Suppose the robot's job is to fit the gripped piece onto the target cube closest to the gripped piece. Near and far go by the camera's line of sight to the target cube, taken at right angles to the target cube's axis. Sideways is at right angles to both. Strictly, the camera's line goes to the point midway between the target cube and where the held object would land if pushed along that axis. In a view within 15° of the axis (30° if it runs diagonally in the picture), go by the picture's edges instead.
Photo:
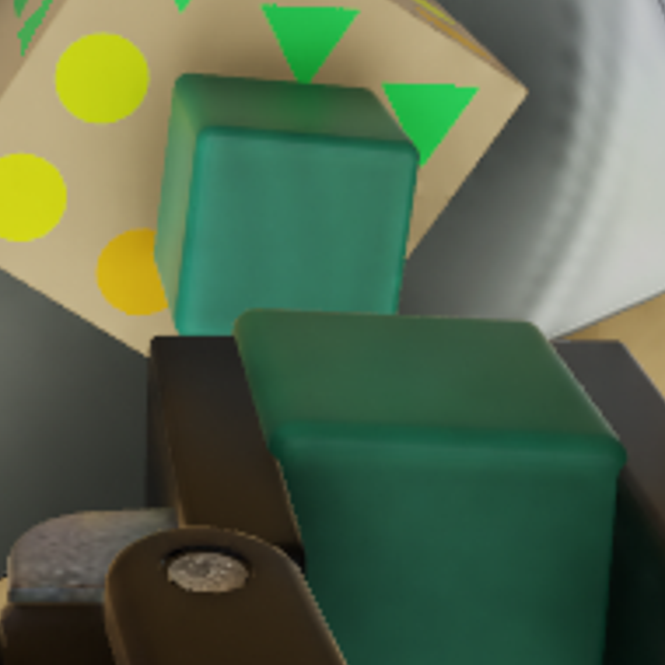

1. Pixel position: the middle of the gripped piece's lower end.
x=373, y=452
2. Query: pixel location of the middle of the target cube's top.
x=298, y=246
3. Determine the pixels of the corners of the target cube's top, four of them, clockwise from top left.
x=200, y=129, x=424, y=148, x=393, y=358, x=174, y=341
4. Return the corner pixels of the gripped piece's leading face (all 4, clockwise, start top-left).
x=232, y=300, x=540, y=314, x=510, y=599, x=211, y=586
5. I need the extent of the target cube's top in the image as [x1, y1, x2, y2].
[174, 129, 424, 358]
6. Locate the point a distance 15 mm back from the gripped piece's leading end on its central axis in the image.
x=409, y=536
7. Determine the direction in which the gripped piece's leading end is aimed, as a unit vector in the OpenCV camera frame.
[0.00, -0.19, 0.98]
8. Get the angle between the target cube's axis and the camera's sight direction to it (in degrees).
23
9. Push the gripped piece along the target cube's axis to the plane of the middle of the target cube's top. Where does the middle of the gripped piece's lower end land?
x=262, y=214
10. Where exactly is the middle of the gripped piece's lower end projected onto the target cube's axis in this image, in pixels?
x=420, y=493
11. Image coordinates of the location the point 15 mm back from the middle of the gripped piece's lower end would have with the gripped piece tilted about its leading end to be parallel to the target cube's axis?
x=415, y=540
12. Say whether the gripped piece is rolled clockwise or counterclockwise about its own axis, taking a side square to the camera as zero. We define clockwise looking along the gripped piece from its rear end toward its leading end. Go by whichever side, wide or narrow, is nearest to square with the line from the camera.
clockwise
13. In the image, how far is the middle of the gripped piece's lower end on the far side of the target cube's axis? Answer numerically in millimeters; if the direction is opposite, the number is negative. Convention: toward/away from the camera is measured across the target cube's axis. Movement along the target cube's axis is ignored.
-5.3
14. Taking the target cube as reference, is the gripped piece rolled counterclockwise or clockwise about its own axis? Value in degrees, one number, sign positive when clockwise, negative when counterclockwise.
-3
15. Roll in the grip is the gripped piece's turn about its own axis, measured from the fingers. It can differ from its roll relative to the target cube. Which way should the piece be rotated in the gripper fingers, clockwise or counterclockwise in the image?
Counterclockwise
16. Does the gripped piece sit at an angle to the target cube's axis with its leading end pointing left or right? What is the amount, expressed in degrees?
1° right
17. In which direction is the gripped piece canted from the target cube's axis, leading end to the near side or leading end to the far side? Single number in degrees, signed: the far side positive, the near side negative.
2
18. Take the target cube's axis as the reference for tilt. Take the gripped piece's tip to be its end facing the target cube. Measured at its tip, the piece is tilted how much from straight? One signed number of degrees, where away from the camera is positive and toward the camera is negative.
+2°
